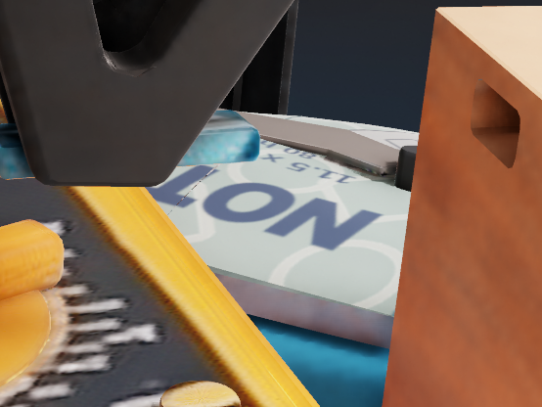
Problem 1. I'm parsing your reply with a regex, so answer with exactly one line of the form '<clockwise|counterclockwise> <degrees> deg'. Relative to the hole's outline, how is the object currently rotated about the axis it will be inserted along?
counterclockwise 7 deg
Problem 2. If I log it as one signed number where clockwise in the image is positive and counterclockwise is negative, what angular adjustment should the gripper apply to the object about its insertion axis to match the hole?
7°
